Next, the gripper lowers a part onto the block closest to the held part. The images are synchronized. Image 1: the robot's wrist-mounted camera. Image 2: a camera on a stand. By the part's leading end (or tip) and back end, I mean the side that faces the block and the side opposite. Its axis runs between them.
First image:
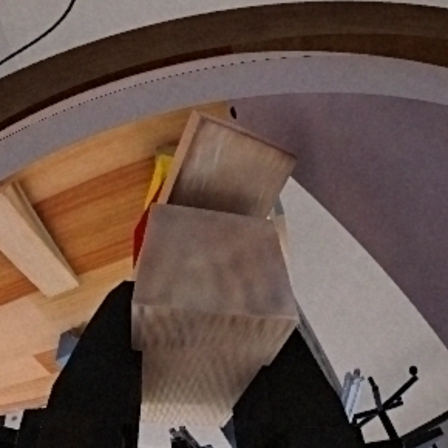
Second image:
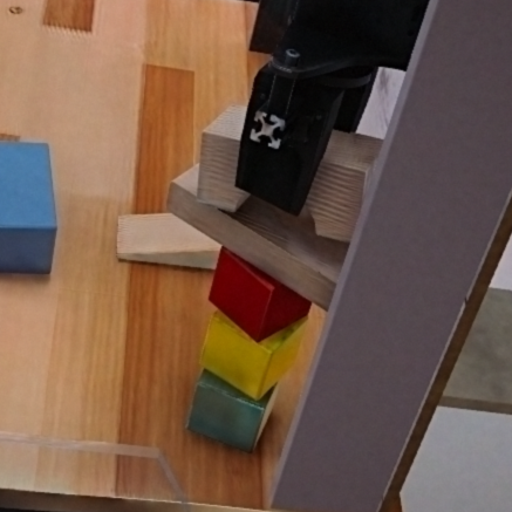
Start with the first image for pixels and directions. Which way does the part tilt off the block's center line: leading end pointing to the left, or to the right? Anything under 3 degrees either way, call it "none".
Right
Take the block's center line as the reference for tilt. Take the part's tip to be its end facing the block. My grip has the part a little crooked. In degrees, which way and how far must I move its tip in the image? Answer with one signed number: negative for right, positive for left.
10°
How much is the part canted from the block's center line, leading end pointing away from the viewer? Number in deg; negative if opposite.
-7
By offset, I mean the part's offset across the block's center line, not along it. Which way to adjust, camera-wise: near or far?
Near.
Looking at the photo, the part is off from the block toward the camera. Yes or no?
No
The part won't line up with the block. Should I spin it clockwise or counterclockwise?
Spin it 13° clockwise.
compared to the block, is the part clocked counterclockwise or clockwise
counterclockwise
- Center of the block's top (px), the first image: (188, 276)
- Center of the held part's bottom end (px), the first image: (194, 296)
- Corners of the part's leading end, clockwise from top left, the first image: (151, 200), (274, 218), (220, 352), (143, 345)
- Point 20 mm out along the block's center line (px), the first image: (199, 323)
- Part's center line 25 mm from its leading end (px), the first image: (193, 373)
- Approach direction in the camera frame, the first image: [-0.18, -0.63, 0.75]
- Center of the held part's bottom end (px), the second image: (287, 207)
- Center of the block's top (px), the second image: (288, 222)
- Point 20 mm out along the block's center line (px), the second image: (299, 180)
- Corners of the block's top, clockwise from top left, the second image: (169, 179), (215, 149), (410, 266), (369, 304)
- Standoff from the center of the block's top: 7.1 mm
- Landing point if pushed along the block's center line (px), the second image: (283, 222)
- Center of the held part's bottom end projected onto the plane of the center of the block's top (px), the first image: (190, 281)
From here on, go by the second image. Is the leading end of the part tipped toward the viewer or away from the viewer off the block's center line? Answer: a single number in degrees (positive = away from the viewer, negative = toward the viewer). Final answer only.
-9
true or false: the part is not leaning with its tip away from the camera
true
